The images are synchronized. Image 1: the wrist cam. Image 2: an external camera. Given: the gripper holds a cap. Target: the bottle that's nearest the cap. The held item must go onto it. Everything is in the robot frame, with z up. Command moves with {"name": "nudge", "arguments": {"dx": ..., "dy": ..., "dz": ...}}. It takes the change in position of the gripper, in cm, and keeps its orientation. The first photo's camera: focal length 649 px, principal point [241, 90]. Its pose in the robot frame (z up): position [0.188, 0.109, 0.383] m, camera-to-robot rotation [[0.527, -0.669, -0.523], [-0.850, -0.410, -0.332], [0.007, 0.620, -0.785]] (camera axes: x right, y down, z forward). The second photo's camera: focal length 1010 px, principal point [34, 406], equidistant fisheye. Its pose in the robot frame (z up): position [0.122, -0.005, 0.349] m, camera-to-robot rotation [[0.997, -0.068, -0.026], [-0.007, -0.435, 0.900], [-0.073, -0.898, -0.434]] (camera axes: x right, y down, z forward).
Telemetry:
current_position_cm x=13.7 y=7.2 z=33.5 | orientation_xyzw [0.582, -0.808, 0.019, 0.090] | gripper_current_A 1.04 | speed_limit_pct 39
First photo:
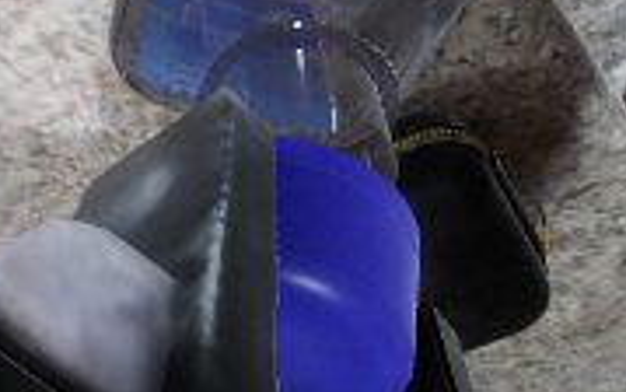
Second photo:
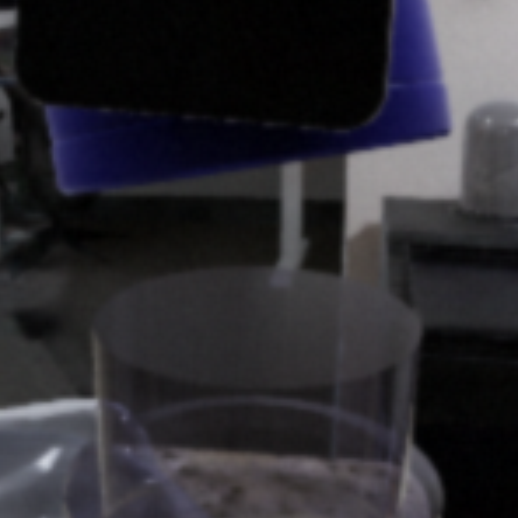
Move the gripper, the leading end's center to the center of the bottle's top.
{"name": "nudge", "arguments": {"dx": -0.1, "dy": -0.4, "dz": -1.1}}
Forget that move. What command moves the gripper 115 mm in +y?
{"name": "nudge", "arguments": {"dx": 0.0, "dy": 11.5, "dz": 0.0}}
